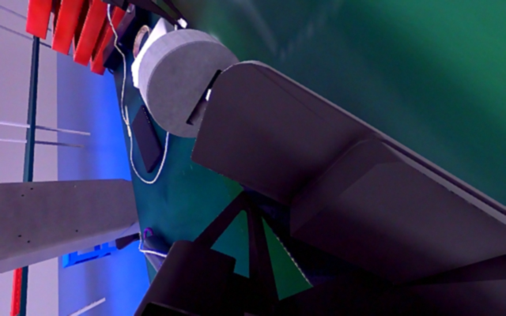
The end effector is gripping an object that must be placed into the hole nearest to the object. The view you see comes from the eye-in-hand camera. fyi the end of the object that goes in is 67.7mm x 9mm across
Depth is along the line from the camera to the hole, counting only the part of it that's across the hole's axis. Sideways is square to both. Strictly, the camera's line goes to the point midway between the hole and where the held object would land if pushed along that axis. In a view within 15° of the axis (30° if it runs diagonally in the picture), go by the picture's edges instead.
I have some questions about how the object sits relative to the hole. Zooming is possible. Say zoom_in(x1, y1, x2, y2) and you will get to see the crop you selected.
zoom_in(150, 10, 280, 140)
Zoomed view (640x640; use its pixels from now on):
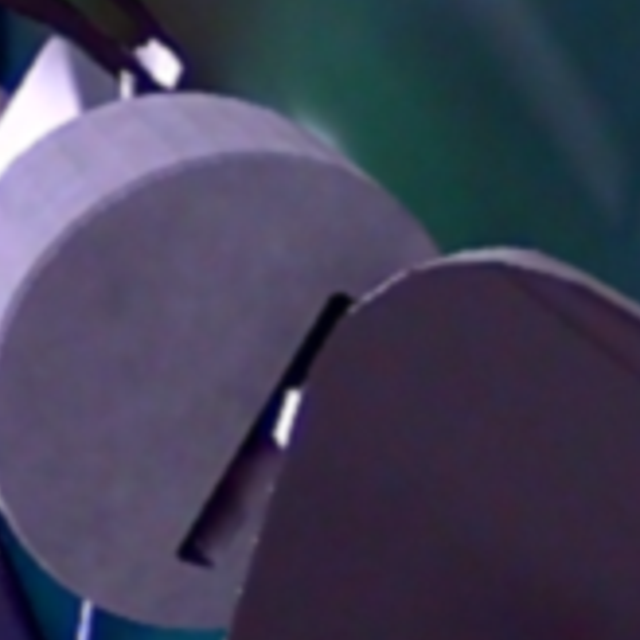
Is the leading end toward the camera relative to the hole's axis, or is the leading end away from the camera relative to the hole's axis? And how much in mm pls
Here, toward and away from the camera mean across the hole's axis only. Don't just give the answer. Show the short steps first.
Leading end at [292, 414], hole at [269, 441]
Gap along the axis ≈ 10.3 mm
Pushed straight in, it lands at [270, 388]
Its miss has a component of 40.3 px toward the camera
Scale that way ≈ 4.03 px/mm
Offset = 40.3 / 4.03 = 10.0 mm
Answer: Toward, 10.0 mm
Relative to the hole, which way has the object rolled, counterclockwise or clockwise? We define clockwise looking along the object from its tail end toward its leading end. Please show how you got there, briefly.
Across its leading end, its midline runs from [284, 438] to [300, 388]
Matched to the hole, that would run from [279, 436] to [306, 391]
So it's rolled about 15° counterclockwise
Answer: Counterclockwise
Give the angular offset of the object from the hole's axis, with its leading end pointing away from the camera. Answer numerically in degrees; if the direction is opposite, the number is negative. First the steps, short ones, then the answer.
If it were straight, the object would be seen about 39° from end-on
It's seen about 39° from end-on
Its tail end leans 39 - 39 = 0°
Answer: 0
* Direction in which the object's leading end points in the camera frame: [-0.57, -0.70, 0.43]
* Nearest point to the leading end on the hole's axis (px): [290, 468]
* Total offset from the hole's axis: 12.6 mm
